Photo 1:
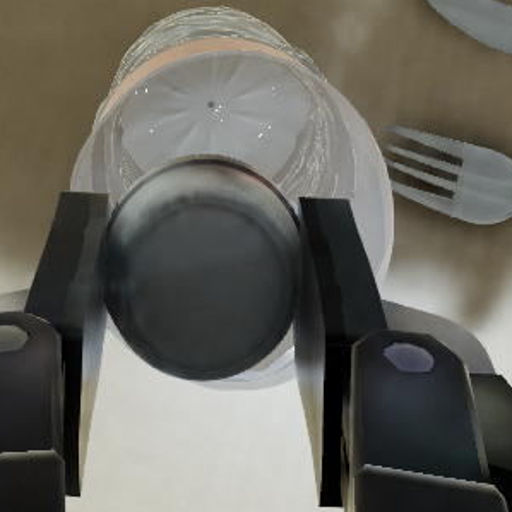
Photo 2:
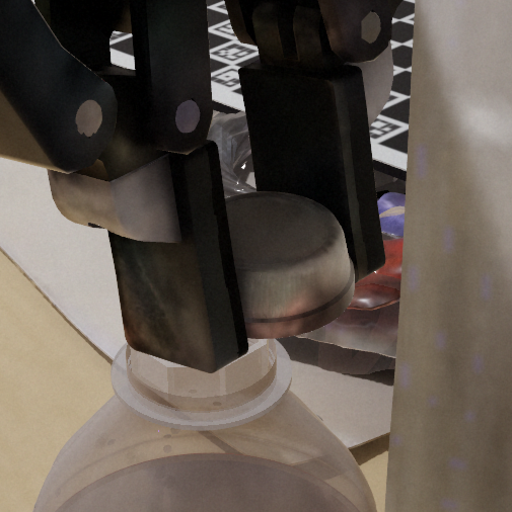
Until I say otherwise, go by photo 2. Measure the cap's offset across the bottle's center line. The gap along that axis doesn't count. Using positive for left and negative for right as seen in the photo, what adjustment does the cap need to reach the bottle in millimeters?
+11.0 mm
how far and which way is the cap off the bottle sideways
11.0 mm right
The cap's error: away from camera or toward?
Toward the camera.
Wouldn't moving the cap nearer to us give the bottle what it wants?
No
